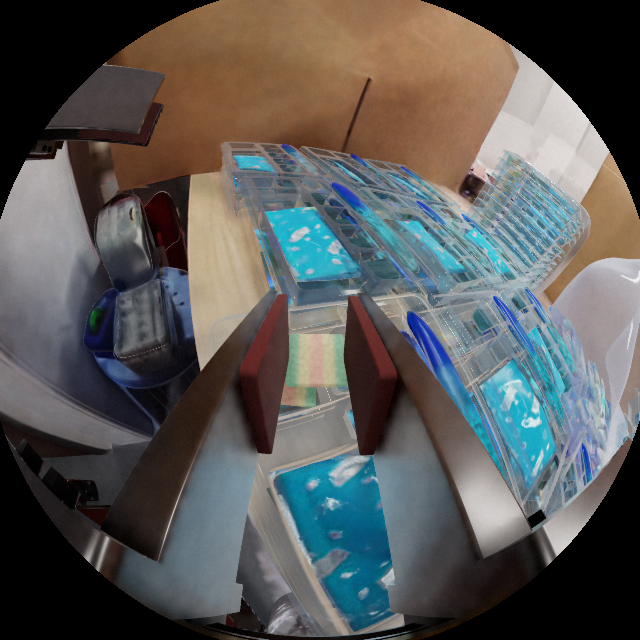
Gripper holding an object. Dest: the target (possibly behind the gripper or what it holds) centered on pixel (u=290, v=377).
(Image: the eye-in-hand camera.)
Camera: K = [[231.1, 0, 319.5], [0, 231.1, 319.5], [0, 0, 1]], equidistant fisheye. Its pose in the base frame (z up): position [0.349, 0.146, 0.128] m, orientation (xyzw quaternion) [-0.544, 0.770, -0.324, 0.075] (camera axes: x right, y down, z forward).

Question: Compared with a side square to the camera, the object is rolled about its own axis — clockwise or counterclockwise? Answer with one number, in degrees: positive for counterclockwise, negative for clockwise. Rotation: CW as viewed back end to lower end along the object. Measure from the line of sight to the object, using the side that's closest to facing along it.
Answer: 3

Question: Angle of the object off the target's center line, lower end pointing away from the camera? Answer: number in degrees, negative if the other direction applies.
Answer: -3

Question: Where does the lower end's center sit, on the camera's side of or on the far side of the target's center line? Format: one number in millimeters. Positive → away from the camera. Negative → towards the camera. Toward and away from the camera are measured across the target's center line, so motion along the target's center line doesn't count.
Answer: 5.2

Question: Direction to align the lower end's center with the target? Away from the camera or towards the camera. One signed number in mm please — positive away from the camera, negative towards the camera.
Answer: -5.2

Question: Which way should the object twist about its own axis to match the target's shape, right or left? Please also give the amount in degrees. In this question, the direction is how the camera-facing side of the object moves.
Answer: left, 1°

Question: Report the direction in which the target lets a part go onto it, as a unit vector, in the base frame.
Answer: [0.00, 0.00, -1.00]

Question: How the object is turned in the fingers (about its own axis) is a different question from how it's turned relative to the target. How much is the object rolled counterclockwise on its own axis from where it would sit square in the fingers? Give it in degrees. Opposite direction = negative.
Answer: 1

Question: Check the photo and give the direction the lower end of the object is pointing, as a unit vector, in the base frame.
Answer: [-0.19, -0.13, -0.97]

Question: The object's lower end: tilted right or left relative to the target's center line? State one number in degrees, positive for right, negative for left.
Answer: 13

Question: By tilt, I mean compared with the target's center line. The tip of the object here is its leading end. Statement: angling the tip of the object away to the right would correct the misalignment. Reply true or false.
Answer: false

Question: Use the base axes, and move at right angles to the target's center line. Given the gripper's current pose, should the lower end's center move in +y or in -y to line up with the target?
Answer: +y

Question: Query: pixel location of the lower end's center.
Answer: (316, 361)

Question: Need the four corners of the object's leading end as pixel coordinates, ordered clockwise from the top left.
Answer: (289, 337), (342, 338), (347, 387), (285, 387)

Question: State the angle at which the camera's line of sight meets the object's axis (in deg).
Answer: 33°

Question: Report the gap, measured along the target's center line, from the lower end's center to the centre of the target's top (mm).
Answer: 10.6 mm

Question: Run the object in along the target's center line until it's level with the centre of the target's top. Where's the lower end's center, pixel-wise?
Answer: (310, 372)
